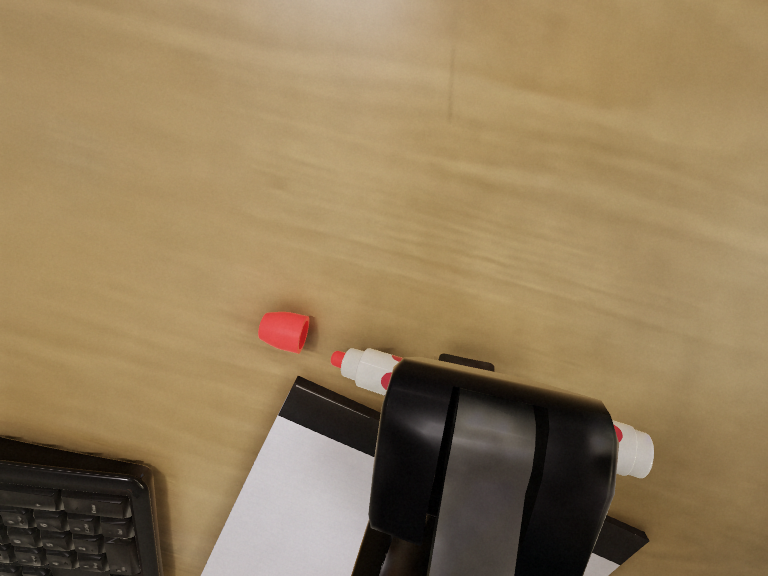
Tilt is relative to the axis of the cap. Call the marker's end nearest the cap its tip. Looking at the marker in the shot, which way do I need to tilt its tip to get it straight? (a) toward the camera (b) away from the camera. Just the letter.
a
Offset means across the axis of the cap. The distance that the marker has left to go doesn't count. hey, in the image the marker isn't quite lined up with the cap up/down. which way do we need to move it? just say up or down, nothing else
up
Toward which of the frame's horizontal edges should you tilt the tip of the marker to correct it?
Toward the bottom edge
